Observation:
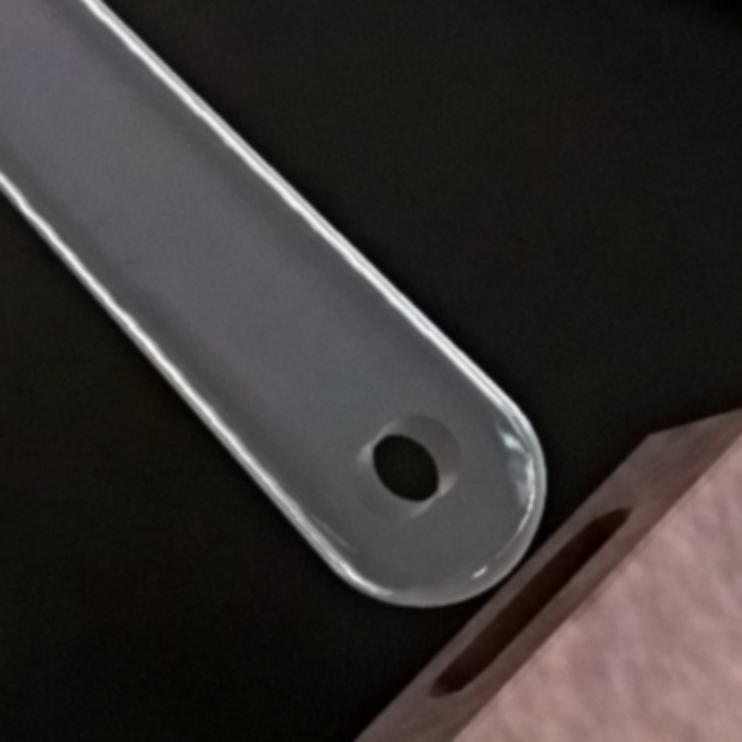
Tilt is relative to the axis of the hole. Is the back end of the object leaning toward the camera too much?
No
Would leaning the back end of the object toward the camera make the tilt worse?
No
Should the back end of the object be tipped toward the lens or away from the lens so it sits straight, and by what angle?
Toward the lens, 10.1°
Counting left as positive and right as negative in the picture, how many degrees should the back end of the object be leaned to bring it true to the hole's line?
-3.2°
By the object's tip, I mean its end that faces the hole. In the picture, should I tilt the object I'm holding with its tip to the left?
Yes
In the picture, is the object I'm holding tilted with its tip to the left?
No
